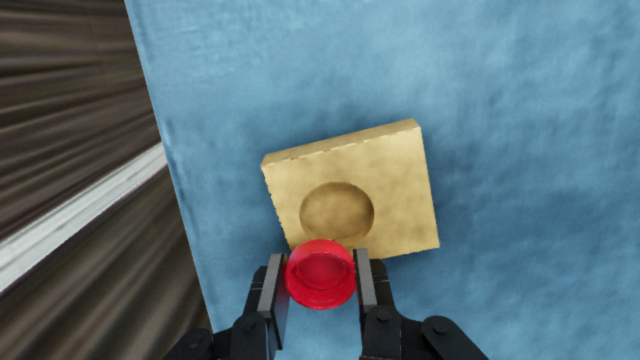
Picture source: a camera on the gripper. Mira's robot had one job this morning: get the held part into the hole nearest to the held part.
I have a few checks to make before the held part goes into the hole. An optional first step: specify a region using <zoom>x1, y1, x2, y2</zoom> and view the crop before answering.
<zoom>190, 100, 450, 360</zoom>
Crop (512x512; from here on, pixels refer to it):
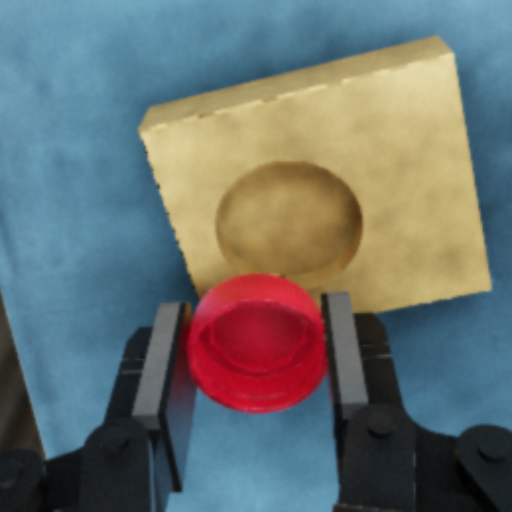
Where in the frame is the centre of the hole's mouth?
(288, 228)
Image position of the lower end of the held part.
(257, 326)
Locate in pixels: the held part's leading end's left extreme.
(192, 325)
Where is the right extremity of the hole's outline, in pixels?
(363, 229)
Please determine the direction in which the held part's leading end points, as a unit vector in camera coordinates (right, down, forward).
[0.01, -0.40, 0.91]
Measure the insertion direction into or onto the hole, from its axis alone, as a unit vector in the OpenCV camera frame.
[0.03, -0.39, 0.92]
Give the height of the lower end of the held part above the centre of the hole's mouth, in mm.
7.4 mm
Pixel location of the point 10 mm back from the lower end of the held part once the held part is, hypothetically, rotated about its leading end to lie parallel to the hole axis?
(256, 352)
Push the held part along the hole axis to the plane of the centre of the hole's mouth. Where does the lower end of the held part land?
(258, 308)
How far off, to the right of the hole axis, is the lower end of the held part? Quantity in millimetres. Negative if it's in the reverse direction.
-7.2
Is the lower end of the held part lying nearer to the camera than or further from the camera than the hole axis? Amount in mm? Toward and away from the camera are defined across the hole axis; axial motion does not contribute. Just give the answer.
Further, 23.2 mm
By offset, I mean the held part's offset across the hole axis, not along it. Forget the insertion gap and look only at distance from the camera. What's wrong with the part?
Too far from the camera.
